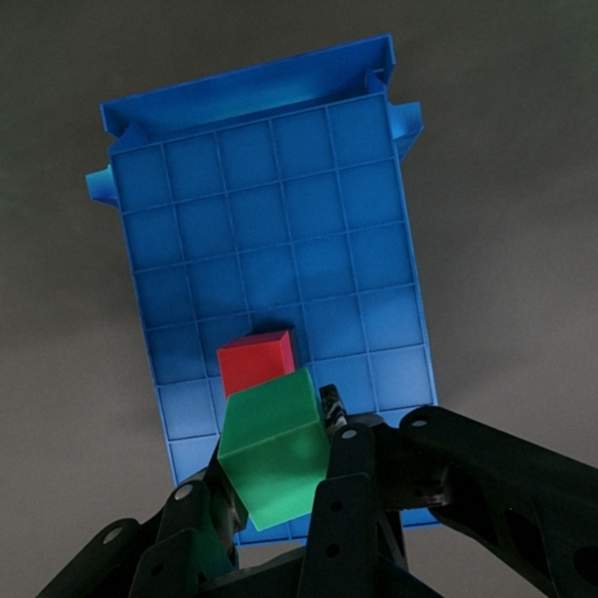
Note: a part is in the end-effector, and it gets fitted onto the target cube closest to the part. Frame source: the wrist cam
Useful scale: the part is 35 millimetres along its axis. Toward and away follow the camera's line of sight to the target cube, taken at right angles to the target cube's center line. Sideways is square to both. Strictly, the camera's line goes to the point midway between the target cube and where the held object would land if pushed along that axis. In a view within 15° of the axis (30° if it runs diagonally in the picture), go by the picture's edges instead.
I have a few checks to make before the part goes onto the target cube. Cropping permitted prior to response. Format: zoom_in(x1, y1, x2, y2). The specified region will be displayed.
zoom_in(180, 270, 400, 490)
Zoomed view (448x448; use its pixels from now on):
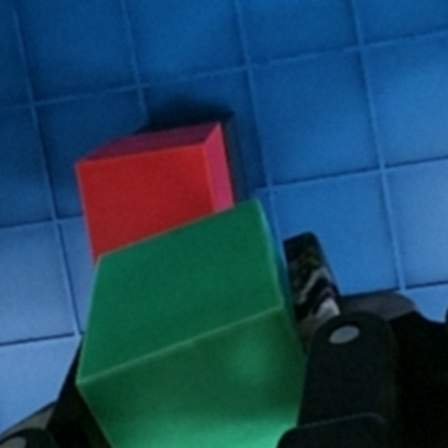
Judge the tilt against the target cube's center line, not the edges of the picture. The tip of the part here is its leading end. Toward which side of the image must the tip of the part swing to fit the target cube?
Right
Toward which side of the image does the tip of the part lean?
Left
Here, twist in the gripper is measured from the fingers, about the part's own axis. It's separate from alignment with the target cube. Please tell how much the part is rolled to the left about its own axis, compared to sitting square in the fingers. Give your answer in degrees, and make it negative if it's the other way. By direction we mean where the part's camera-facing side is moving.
-2
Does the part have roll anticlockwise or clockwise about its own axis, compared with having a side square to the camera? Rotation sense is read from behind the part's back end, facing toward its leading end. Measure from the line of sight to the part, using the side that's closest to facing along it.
anticlockwise
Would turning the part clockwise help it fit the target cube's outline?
Yes.
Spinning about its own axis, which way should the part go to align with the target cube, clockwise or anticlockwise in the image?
It should go clockwise.
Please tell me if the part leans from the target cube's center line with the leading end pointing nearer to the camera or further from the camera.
nearer
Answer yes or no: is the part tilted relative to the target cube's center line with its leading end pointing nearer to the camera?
yes
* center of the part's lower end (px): (207, 292)
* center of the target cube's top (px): (150, 218)
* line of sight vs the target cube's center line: 21°
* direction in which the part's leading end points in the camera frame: [-0.10, -0.30, 0.95]
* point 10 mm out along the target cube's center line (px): (141, 230)
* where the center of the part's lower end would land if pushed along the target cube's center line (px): (223, 242)
